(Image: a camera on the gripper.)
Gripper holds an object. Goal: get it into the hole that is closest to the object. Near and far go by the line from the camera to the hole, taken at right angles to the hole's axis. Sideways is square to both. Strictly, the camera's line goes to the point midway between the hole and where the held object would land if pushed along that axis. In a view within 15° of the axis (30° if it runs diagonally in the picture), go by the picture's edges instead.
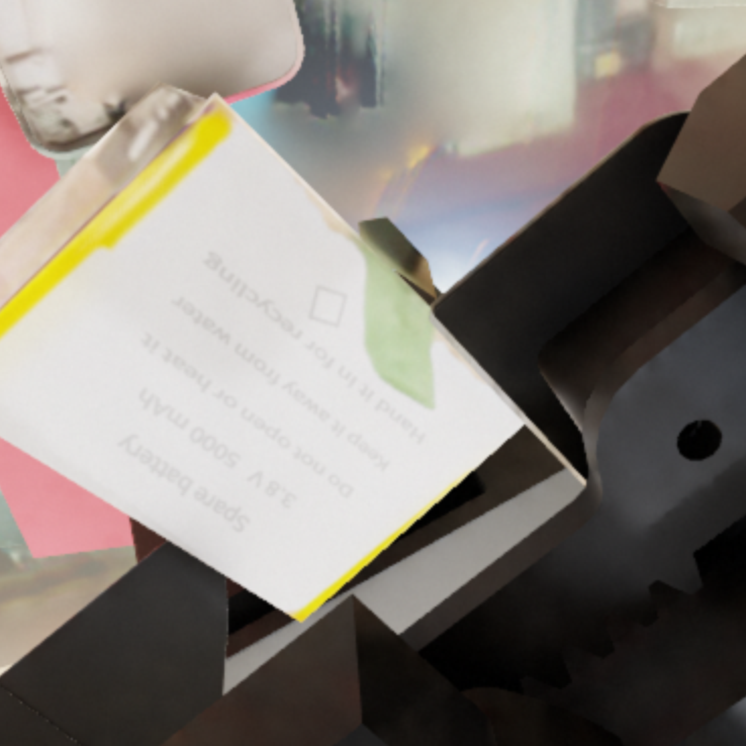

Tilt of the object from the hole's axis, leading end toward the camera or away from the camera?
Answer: Toward

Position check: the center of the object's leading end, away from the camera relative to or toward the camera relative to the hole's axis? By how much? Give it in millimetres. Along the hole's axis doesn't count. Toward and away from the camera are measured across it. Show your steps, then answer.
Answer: Leading end at [413, 517], hole at [348, 550]
Gap along the axis ≈ 16.3 mm
Pushed straight in, it lands at [437, 563]
Its miss has a component of 58.0 px toward the camera
Scale that way ≈ 3.96 px/mm
Offset = 58.0 / 3.96 = 14.6 mm
Answer: Toward, 14.6 mm

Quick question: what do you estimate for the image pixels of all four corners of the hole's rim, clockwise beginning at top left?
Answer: [208, 609], [471, 463], [489, 490], [216, 642]
